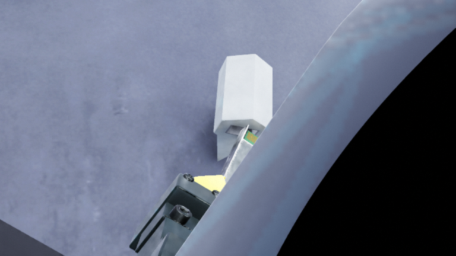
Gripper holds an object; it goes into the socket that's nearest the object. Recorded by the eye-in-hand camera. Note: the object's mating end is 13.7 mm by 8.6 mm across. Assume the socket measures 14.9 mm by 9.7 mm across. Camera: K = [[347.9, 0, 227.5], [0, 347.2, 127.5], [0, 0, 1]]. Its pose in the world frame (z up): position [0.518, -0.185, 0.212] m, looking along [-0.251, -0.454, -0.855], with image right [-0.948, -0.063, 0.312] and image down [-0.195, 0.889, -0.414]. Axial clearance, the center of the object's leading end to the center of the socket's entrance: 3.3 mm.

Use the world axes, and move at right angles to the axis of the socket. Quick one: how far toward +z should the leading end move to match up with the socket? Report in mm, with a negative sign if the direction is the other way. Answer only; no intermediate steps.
-7.7
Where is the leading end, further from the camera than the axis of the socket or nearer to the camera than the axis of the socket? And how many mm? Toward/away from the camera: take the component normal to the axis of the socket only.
nearer, 5.6 mm
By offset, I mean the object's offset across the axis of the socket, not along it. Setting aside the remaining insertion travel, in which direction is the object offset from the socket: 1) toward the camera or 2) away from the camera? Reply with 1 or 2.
1
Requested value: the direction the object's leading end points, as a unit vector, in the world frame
[-0.35, -0.94, -0.04]
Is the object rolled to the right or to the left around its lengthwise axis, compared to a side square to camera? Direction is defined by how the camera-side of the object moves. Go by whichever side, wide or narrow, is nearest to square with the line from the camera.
right
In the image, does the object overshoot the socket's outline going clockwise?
Yes.
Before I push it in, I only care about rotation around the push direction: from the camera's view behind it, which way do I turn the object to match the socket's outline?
Counterclockwise
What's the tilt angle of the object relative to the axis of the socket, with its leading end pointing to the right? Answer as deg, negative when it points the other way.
18
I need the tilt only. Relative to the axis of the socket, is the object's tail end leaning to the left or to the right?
left
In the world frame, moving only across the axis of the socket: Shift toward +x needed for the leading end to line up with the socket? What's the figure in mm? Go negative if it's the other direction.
4.7
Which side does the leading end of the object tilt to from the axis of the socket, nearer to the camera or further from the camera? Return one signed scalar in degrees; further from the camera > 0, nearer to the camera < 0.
10
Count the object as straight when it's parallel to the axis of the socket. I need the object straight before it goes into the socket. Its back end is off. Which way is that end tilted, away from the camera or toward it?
Toward the camera.
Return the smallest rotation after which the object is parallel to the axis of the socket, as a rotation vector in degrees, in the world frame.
[-2, 0, 21]
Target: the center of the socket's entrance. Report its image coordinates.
(242, 131)
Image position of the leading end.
(255, 133)
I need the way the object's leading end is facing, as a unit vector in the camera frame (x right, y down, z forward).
[0.38, -0.75, 0.55]
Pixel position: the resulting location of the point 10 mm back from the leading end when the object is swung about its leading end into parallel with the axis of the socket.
(254, 150)
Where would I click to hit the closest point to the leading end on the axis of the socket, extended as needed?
(241, 137)
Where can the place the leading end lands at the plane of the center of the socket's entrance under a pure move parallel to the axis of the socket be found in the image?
(255, 127)
